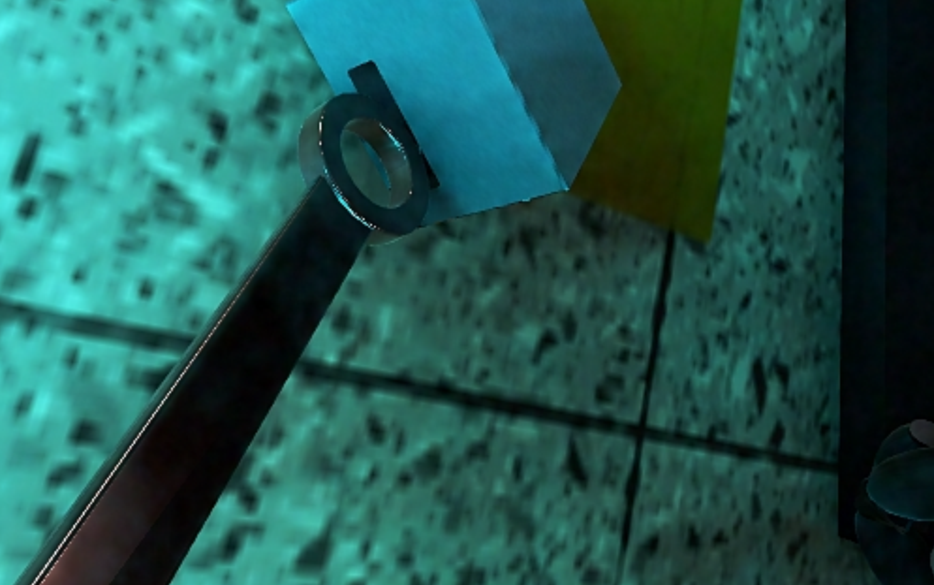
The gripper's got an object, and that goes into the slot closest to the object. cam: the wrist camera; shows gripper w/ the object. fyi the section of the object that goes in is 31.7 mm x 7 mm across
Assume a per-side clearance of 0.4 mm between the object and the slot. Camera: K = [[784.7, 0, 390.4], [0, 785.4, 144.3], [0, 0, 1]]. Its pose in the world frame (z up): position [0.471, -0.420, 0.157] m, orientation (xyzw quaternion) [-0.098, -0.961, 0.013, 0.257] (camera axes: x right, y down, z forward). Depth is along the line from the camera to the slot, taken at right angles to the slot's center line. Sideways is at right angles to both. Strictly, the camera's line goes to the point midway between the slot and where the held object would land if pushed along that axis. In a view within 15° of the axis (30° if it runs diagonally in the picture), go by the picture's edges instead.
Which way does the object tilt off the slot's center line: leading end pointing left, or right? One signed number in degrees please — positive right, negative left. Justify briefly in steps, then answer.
Leading end at [392, 129]
50 mm back along its center line: [296, 276]
If it were straight, that would be at [267, 256]
The difference has a component of 33.8 px right
At about 5.81 px/mm, that's 33.8 / 5.81 = 5.8 mm
Its back end leans asin(5.8 / 50) = 7° that way, so its leading end points left
Answer: -7
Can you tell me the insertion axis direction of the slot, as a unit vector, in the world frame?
[-0.83, -0.34, -0.43]
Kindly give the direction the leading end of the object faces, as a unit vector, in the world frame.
[-0.77, -0.43, -0.48]
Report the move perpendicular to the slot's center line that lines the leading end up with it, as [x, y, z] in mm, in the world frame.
[-0.1, 0.4, -0.2]
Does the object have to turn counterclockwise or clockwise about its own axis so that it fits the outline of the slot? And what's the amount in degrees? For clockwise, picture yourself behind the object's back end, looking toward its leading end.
clockwise, 9°
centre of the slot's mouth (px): [394, 129]
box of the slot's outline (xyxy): [346, 59, 441, 194]
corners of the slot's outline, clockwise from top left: [346, 70], [372, 59], [441, 186], [414, 194]
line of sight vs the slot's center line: 38°
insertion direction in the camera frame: [0.43, -0.46, 0.78]
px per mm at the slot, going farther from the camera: 3.5
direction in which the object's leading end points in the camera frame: [0.33, -0.52, 0.79]
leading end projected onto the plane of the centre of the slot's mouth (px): [394, 127]
